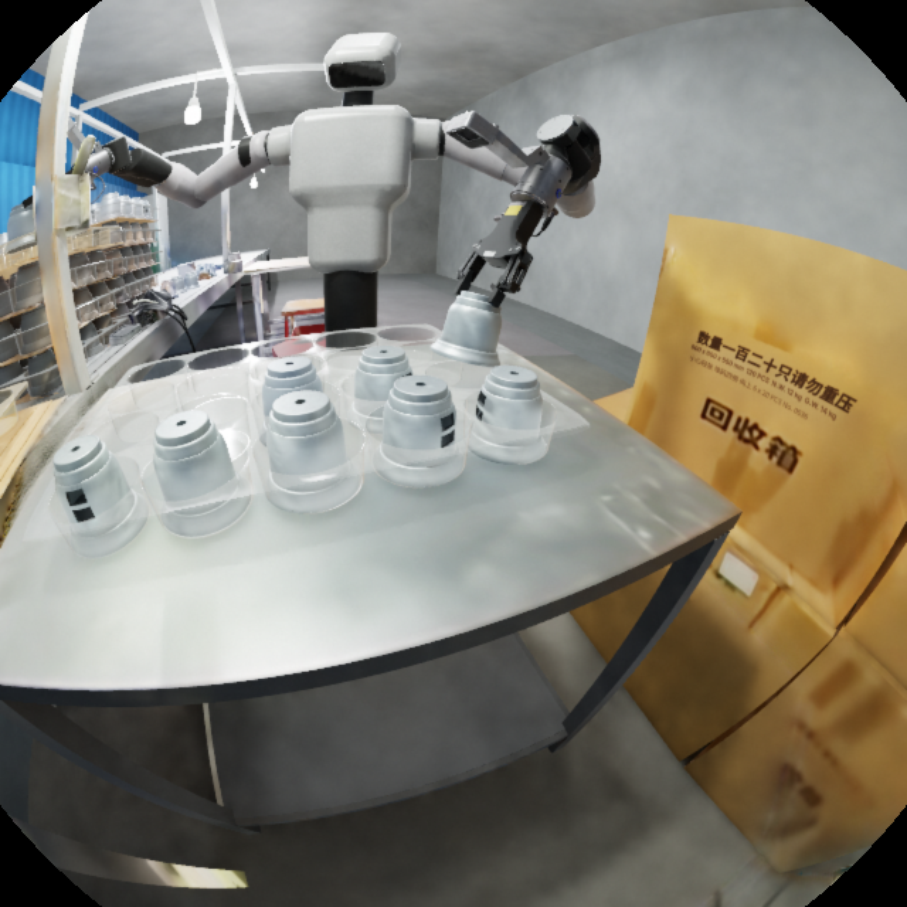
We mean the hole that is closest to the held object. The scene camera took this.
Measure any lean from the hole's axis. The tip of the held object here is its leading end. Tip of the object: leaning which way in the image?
Left
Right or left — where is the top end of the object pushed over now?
It is pushed over to the right.
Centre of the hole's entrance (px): [464, 373]
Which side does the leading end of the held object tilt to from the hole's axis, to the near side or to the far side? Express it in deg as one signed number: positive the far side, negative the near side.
-9
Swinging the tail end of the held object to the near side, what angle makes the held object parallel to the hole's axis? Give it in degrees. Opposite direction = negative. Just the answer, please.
9
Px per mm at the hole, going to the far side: 0.3
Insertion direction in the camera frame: [-0.06, 0.85, 0.52]
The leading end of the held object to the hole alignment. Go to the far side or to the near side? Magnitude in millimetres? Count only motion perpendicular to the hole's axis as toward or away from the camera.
Can't tell exactly from this view: probably between 21.0 mm to the near side and 2.0 mm to the far side. A closer look or another angle would help.
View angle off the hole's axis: 70 deg
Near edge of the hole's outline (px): [463, 388]
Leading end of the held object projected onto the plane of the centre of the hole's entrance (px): [464, 371]
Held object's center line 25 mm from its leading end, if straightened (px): [466, 338]
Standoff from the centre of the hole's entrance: 19.2 mm
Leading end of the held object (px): [465, 357]
